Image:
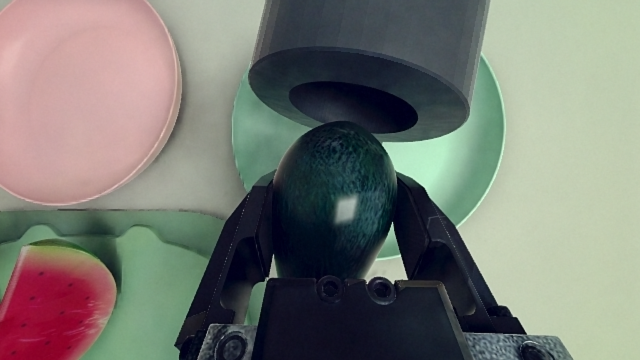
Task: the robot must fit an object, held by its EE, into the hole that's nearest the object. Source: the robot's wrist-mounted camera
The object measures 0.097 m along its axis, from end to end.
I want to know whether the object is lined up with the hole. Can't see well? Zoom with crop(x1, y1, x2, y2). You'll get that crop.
crop(210, 10, 490, 290)
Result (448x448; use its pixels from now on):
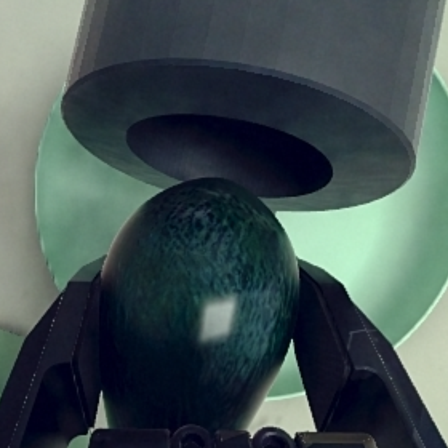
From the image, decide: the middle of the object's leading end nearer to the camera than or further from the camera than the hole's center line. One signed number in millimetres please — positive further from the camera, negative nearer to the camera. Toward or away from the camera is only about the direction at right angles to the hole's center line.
5.3
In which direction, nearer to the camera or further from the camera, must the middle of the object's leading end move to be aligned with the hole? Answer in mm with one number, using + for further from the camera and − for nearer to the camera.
-5.3
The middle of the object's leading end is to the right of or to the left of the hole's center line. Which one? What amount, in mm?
Left, 0.4 mm
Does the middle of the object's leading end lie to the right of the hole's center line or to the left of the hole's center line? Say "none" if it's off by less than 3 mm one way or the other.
none
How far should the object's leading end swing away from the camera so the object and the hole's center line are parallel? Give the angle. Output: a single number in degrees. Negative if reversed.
0
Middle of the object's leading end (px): (221, 180)
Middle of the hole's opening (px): (225, 165)
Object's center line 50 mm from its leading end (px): (187, 344)
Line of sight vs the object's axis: 73 degrees
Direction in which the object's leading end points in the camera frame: [0.21, -0.98, 0.05]
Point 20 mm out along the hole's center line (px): (211, 232)
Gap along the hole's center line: 2.9 mm
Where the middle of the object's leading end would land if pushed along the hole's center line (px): (223, 171)
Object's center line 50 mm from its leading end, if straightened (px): (186, 343)
